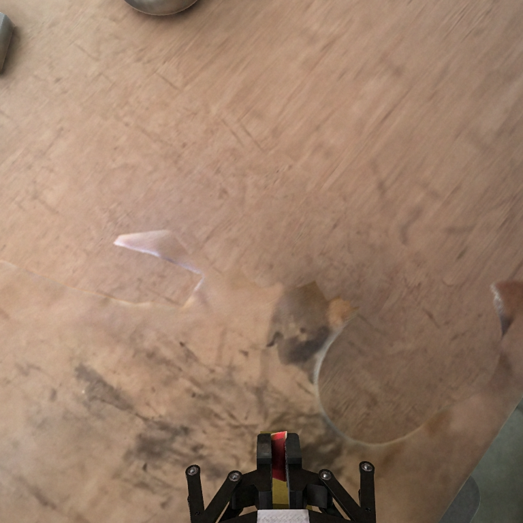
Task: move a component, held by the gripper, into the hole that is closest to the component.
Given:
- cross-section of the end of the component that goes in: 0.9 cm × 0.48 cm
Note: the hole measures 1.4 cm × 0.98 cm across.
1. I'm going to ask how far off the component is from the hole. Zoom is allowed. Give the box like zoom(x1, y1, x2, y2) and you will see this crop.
zoom(230, 373, 380, 523)
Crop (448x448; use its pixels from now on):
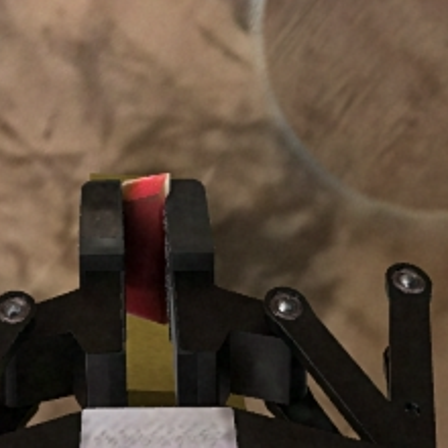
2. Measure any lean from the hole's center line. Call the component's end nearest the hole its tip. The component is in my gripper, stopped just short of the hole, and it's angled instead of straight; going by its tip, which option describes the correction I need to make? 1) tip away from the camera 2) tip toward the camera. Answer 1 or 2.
2
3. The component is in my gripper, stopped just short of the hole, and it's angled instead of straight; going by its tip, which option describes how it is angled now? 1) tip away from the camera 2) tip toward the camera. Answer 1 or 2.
1
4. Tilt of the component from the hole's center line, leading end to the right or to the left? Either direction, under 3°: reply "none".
right
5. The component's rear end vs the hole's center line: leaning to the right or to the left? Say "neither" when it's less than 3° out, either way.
left
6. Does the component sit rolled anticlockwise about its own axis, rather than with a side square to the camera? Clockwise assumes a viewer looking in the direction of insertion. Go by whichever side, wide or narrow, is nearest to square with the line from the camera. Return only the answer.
no
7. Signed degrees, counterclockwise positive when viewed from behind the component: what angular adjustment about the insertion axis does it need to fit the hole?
+26
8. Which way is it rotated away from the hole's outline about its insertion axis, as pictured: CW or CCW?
CW
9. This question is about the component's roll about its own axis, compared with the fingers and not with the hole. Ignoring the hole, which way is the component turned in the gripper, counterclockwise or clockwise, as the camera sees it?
It's turned clockwise in the gripper.
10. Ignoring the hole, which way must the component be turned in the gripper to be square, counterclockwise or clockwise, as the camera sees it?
It must be turned counterclockwise in the gripper.
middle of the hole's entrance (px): (159, 408)
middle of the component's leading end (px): (147, 316)
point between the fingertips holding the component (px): (142, 217)
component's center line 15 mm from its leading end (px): (145, 236)
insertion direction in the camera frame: [-0.05, 0.99, -0.12]
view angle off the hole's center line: 58°
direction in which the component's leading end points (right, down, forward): [0.03, 1.00, 0.01]
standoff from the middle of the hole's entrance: 15.9 mm
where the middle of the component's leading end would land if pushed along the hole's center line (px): (143, 408)
